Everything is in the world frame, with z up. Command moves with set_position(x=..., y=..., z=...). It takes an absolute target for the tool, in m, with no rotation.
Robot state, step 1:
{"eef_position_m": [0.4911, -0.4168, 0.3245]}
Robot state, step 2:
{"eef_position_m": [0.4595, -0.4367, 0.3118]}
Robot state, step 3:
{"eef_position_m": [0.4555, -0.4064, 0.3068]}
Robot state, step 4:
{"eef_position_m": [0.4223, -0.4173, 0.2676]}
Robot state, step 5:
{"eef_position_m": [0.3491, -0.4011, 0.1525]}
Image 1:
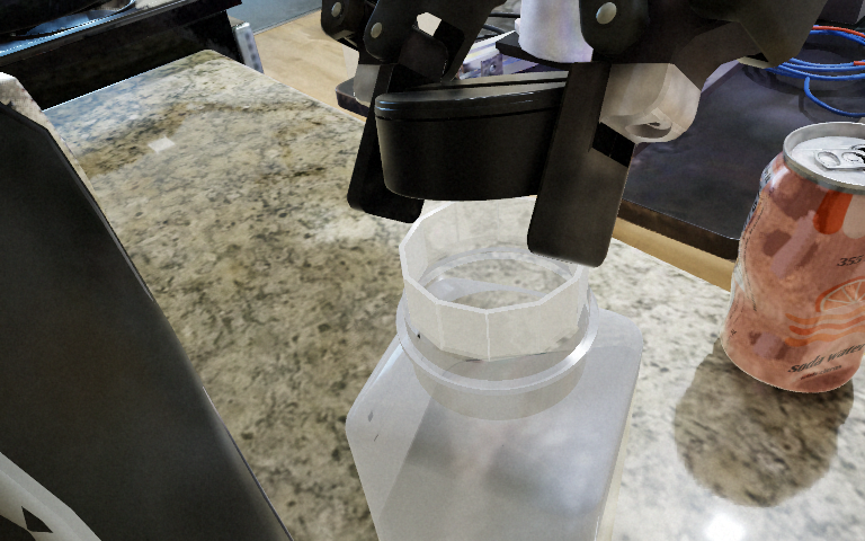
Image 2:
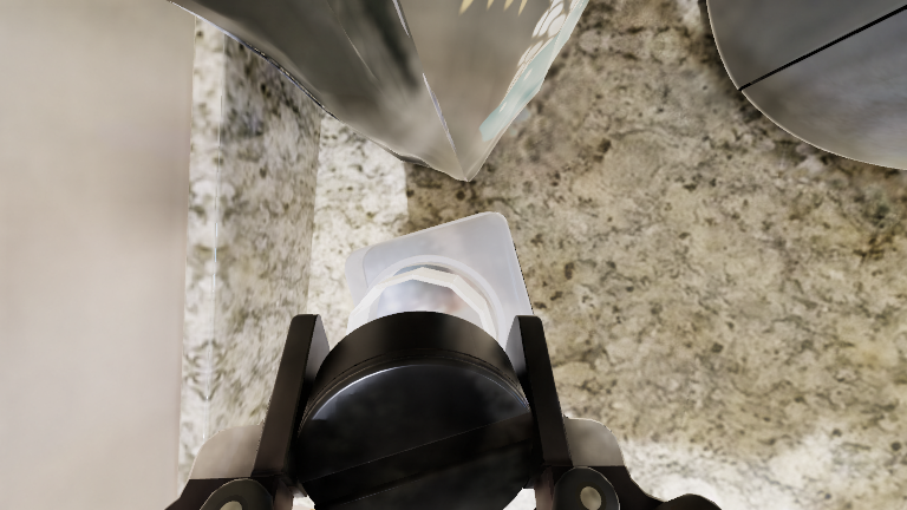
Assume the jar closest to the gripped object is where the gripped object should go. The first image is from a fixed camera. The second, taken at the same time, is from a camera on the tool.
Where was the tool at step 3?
[0.4555, -0.4064, 0.3068]
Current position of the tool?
[0.3491, -0.4011, 0.1525]
